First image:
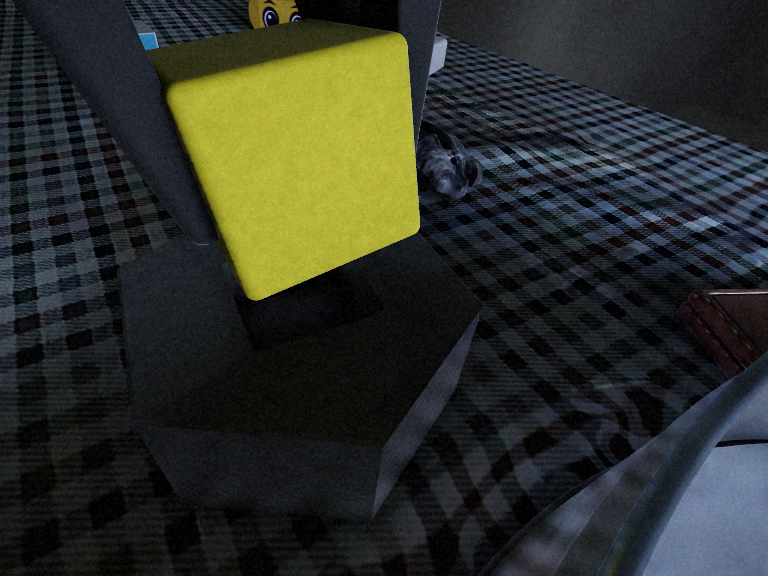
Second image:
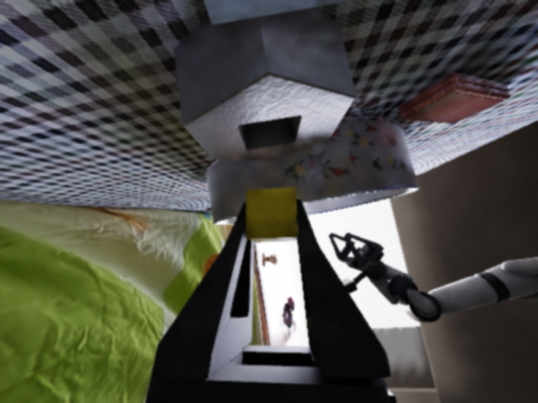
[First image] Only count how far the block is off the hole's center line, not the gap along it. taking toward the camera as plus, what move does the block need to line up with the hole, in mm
-18 mm

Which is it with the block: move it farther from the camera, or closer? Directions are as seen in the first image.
Move it farther from the camera, 18 mm.

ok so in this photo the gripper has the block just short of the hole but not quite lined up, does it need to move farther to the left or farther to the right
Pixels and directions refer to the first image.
farther to the left

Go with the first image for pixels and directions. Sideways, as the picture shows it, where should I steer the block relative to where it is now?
Further left

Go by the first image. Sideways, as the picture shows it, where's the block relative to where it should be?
Too far right

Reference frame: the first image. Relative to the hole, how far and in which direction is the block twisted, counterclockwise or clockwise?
It's twisted 4.5° counterclockwise.

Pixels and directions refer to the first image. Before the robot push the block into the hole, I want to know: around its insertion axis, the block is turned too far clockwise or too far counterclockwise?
Too far counterclockwise

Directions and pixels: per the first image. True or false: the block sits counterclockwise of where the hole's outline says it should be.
True.

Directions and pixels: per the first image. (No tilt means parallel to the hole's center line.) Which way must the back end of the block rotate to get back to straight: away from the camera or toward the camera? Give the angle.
Toward the camera, 6.0°

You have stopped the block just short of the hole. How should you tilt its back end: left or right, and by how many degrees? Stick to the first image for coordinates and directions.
Right, 9.5°
